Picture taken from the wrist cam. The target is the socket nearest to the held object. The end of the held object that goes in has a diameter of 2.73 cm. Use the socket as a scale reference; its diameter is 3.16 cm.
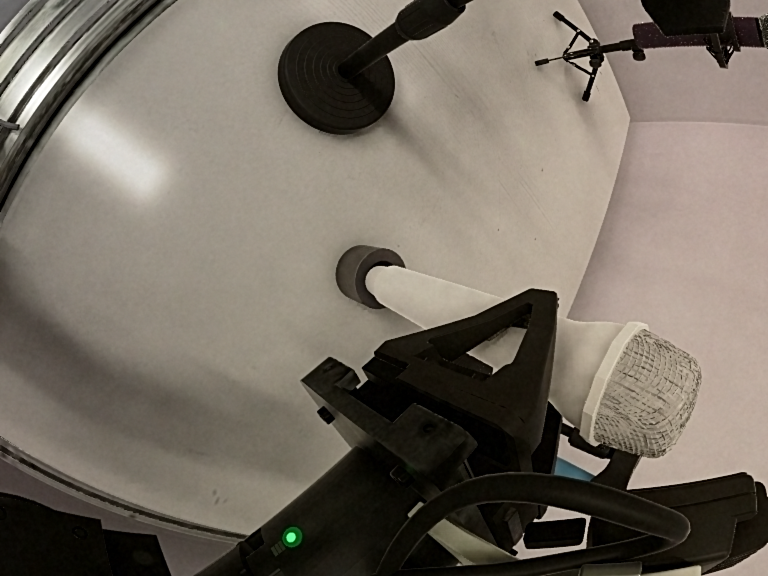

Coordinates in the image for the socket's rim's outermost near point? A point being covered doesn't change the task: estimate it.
[366, 274]
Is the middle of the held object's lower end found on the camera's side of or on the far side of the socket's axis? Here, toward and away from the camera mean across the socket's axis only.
Camera's side
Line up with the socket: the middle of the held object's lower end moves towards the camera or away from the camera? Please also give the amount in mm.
Away, 6 mm
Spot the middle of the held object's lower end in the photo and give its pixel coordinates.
[378, 280]
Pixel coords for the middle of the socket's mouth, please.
[382, 279]
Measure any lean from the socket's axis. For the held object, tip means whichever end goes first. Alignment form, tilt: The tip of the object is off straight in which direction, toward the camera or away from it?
The tip is off straight by 4° away from the camera.
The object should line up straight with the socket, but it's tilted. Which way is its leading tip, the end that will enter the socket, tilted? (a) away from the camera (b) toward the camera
a
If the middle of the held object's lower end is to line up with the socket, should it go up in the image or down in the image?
Up
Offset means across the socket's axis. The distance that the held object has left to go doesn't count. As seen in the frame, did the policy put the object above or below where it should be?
Below
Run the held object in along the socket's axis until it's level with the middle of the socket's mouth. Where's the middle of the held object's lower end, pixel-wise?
[375, 279]
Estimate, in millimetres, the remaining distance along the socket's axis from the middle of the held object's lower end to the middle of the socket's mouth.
4 mm
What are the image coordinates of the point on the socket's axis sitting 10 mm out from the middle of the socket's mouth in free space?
[388, 281]
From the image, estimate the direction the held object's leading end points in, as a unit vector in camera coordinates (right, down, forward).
[-0.47, -0.21, 0.86]
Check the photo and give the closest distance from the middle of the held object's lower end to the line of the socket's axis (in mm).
6 mm
